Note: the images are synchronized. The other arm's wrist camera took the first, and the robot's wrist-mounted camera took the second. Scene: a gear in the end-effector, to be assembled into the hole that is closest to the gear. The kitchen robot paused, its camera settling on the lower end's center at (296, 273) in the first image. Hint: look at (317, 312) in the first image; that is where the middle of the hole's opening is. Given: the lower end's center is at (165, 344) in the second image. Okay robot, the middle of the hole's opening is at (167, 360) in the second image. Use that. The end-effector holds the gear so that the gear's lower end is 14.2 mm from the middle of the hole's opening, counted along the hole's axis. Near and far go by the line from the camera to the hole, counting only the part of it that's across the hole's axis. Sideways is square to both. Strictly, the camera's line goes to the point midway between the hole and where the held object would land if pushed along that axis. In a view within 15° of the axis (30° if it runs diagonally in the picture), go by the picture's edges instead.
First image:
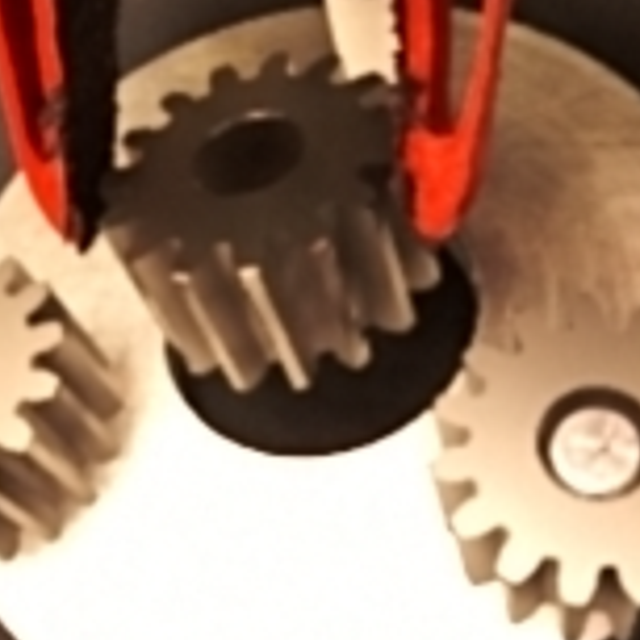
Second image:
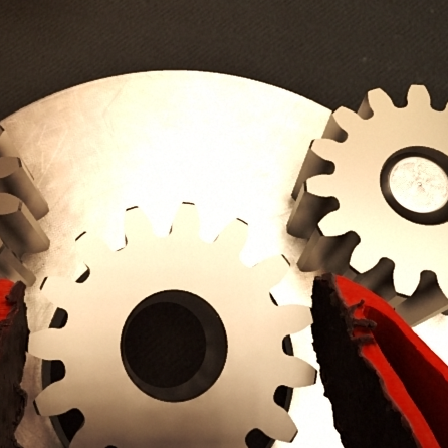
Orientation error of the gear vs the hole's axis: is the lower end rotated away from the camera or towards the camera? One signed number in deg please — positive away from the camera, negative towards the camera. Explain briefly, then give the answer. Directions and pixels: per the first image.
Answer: If it were straight, the gear would be seen about 33° from end-on
It's seen about 43° from end-on
Its top leans 43 - 33 = 10° away from the camera, so its lower end points towards the camera
Final answer: -10
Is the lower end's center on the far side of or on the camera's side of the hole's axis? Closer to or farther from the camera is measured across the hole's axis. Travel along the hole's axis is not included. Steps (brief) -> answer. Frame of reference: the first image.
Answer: Lower end at (296, 273), hole at (317, 312)
Gap along the axis ≈ 14.2 mm
Pushed straight in, it lands at (314, 318)
Its miss has a component of 4.5 px towards the camera
Scale that way ≈ 5.34 px/mm
Offset = 4.5 / 5.34 = 0.8 mm
Final answer: Camera's side
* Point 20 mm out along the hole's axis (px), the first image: (292, 247)
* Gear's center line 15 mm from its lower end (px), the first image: (269, 206)
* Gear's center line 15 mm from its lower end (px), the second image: (169, 344)
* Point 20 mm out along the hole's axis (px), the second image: (162, 345)
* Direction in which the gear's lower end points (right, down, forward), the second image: [-0.05, 0.28, 0.96]
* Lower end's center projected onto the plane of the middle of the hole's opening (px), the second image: (168, 354)
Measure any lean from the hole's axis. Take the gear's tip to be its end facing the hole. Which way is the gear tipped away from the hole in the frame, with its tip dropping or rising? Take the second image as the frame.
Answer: rising
